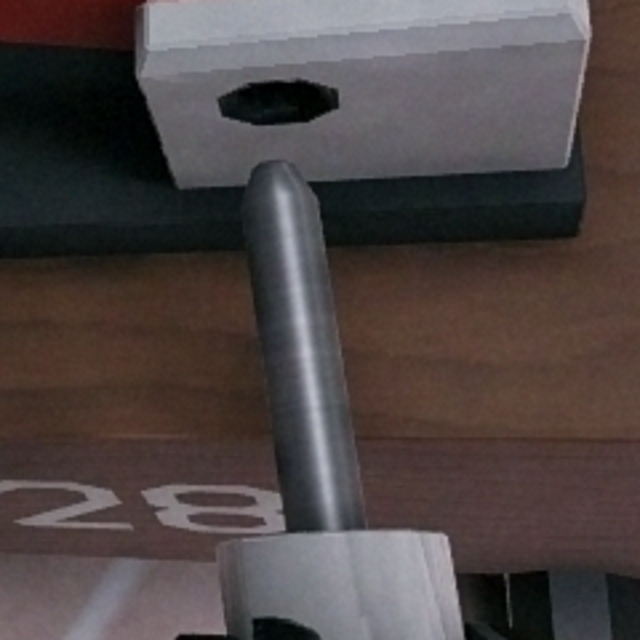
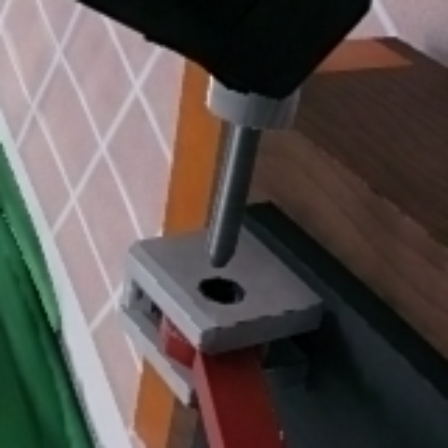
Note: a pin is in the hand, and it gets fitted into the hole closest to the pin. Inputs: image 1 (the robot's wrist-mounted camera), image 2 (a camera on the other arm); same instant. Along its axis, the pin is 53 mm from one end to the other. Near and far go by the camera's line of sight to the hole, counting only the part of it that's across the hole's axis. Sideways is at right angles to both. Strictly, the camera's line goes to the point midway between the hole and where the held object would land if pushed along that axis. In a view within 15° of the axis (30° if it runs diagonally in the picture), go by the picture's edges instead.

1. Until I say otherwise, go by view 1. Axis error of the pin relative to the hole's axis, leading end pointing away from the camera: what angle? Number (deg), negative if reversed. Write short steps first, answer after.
If it were straight, the pin would be seen about 68° from end-on
It's seen about 75° from end-on
Its back end leans 75 - 68 = 7° further from the camera, so its leading end points nearer to the camera
Answer: -7

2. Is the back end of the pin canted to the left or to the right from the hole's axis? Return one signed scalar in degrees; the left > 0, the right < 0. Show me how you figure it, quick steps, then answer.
Leading end at (272, 163)
30 mm back along its center line: (336, 598)
If it were straight, that would be at (287, 592)
The difference has a component of 49.1 px to the right
At about 16.92 px/mm, that's 49.1 / 16.92 = 2.9 mm
Its back end leans asin(2.9 / 30) = 6° that way, so its leading end points to the left
Answer: -6

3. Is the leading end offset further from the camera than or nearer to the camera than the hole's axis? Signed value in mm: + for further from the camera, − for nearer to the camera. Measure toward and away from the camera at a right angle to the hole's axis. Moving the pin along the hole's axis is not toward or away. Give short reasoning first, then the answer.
View 1: leading end at (272, 163), hole at (277, 102)
View 2: leading end at (216, 265), hole at (221, 291)
Let g be the gap along the axis, d the offset away from view 1's camera, and s the offset to the right in view 1
s ≈ -0.5 mm
In view 1 it looks 4.3 mm out along the axis: 0.91 g + 0.41 d = 4.3
In view 2 it looks -1.6 mm across the axis (right is positive): 0.82 d - 0.58 s = -1.6
Solving: g = 5.8 mm, d = -2.3 mm
Answer: -2.3

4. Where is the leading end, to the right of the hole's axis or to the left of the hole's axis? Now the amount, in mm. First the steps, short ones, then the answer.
Leading end at (272, 163), hole at (277, 102)
Gap along the axis ≈ 5.7 mm
Pushed straight in, it lands at (270, 89)
Its miss has a component of 7.1 px to the left
Scale that way ≈ 15.1 px/mm
Offset = 7.1 / 15.1 = 0.5 mm
Answer: 0.5 mm left
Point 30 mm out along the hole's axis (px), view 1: (292, 511)
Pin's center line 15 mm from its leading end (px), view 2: (235, 181)
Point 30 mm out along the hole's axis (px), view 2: (250, 131)
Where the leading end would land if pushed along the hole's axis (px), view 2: (211, 294)
